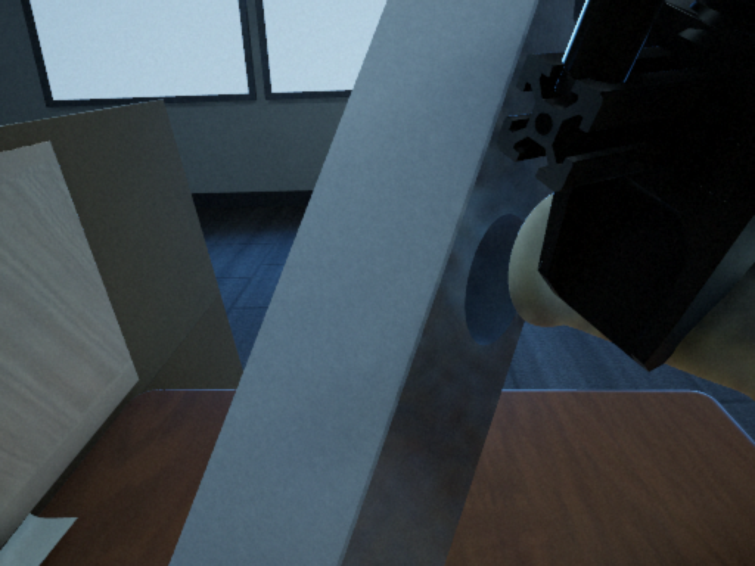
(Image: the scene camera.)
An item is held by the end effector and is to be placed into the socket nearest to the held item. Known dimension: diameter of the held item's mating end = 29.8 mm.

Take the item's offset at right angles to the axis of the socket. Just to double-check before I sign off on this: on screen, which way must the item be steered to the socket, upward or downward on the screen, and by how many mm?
Downward, 7.2 mm
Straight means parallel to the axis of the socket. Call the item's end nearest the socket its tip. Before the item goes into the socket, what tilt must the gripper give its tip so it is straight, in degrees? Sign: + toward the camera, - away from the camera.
+16.2°
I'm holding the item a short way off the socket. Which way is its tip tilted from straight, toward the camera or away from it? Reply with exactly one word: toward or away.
away
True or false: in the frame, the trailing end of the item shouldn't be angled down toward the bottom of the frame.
True
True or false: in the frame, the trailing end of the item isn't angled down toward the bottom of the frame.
False
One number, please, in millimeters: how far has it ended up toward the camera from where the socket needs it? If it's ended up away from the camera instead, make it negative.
+2.5 mm
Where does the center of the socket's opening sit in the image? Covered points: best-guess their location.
(499, 280)
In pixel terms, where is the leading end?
(556, 259)
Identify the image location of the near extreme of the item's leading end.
(512, 247)
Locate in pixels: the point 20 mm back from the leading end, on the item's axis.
(643, 283)
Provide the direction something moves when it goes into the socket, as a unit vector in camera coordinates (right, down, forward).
[-0.78, -0.21, 0.60]
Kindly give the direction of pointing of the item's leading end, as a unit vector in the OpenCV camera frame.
[-0.56, -0.26, 0.79]
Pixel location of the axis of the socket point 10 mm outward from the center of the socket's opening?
(540, 289)
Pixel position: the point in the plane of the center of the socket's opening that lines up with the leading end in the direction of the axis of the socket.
(501, 249)
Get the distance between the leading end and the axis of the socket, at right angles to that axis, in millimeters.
7.6 mm
